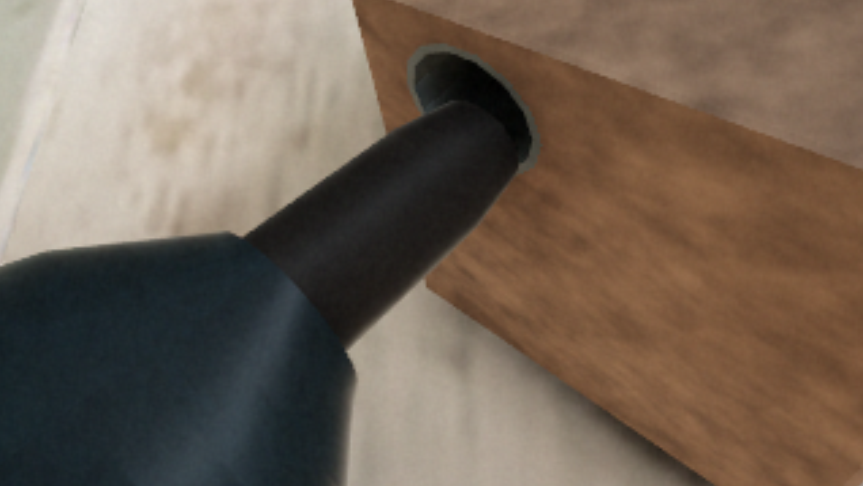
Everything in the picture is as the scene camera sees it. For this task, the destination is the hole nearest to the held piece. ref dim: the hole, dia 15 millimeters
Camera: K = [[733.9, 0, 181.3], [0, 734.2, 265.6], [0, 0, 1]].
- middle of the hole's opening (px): (469, 111)
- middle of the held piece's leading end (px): (477, 142)
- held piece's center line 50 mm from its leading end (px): (81, 466)
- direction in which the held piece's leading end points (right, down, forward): [0.78, -0.61, 0.16]
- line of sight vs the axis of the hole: 61°
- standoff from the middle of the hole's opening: 2 mm
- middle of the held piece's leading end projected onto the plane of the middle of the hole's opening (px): (491, 129)

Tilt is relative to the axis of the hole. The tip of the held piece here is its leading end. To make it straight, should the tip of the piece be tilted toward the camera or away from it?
The tip should be tilted 4° toward the camera.

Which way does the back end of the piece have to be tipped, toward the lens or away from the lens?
Away from the lens

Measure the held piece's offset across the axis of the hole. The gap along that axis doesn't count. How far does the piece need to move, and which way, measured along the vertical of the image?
3 mm toward the top

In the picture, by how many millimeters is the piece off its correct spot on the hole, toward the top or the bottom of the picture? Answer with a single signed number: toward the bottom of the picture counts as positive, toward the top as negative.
+3 mm

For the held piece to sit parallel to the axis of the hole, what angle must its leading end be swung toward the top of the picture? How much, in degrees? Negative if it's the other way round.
3

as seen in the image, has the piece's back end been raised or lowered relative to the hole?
it's been raised.
